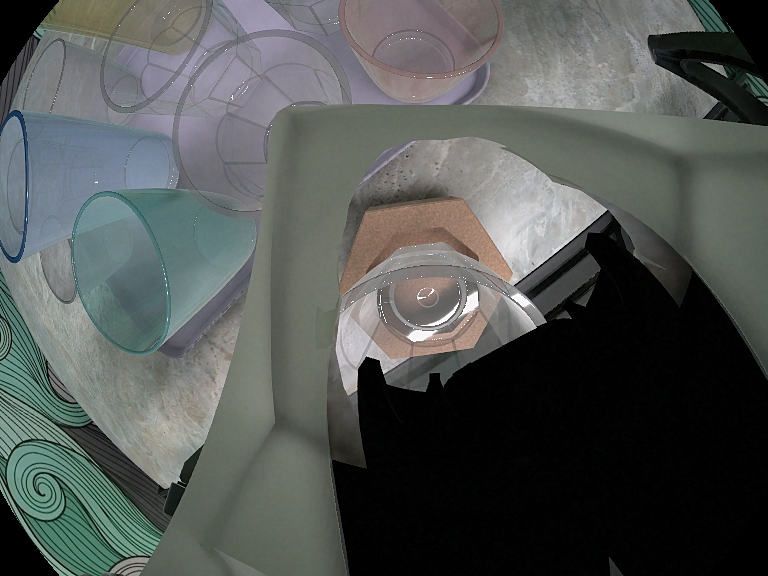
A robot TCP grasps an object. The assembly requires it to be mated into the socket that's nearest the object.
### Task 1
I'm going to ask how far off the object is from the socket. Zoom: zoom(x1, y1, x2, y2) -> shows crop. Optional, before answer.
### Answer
zoom(300, 180, 540, 420)
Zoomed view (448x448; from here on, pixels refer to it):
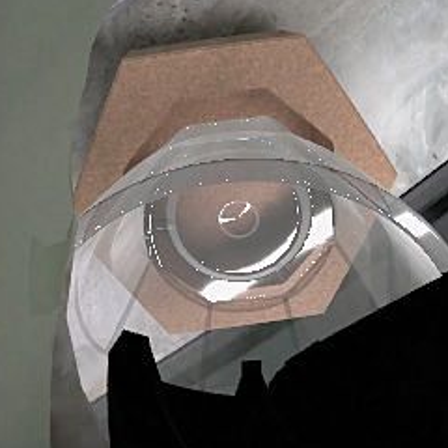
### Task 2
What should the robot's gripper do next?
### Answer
Swing the object's rear end 4° to the right and 2° away from the viewer, pivoting on its leading end. Move the object 3.7 mm toward the viewer. Then slide it straight in.
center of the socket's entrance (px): (234, 197)
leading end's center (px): (238, 215)
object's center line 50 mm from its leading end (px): (243, 289)
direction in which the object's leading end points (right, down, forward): [0.11, -0.32, 0.94]
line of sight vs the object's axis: 20°
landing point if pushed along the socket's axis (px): (236, 208)
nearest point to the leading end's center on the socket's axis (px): (236, 204)
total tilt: 5°
